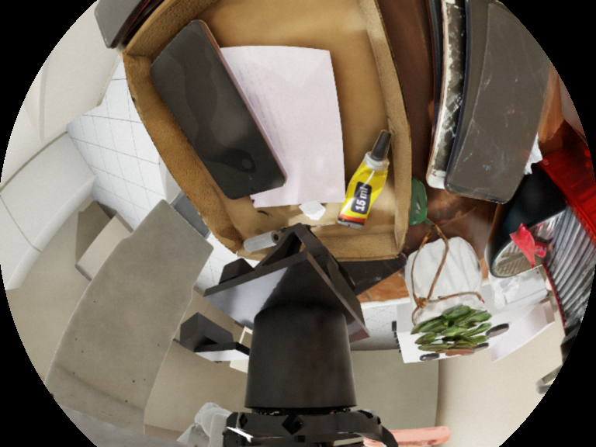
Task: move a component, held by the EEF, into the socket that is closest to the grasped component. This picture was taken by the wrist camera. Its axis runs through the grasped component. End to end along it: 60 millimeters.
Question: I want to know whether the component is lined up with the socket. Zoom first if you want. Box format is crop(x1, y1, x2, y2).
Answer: crop(230, 190, 330, 290)
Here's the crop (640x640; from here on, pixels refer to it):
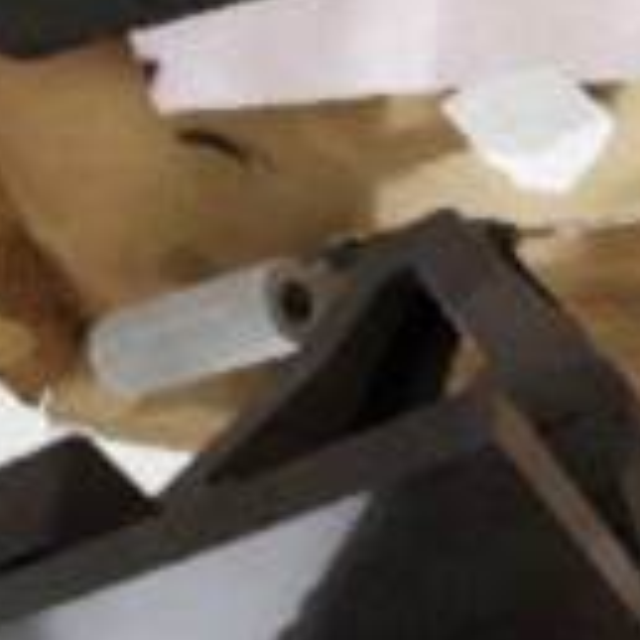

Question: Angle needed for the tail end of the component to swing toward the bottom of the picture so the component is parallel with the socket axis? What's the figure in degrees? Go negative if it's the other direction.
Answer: -8

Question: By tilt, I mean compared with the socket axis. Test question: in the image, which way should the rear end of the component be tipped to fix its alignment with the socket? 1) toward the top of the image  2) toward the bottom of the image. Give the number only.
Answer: 1

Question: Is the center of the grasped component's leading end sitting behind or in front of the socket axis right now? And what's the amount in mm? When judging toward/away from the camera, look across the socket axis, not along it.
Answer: Behind, 7.6 mm

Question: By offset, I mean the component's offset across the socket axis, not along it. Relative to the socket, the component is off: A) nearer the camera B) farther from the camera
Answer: B

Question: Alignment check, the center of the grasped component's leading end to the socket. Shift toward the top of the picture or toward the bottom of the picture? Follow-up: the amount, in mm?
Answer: Down, 4.8 mm

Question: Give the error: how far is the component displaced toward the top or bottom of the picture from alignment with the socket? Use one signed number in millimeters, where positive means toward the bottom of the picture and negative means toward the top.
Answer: -4.8 mm

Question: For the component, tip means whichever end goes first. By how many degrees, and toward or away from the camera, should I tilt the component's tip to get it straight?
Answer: 5 degrees, toward the camera.

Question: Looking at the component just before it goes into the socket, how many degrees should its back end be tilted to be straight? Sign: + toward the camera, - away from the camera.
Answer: -5°

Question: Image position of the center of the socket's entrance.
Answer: [296, 301]

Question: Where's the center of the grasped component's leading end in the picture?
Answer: [337, 256]

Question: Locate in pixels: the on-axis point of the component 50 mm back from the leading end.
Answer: [609, 220]

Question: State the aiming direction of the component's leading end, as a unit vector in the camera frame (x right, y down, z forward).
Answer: [-0.79, 0.12, 0.60]

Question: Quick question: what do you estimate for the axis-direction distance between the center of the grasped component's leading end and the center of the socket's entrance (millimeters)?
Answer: 4.8 mm

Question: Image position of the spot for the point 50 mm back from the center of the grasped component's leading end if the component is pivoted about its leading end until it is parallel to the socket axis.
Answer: [611, 166]

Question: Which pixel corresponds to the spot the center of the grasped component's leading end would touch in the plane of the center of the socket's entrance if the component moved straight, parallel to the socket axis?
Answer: [315, 264]
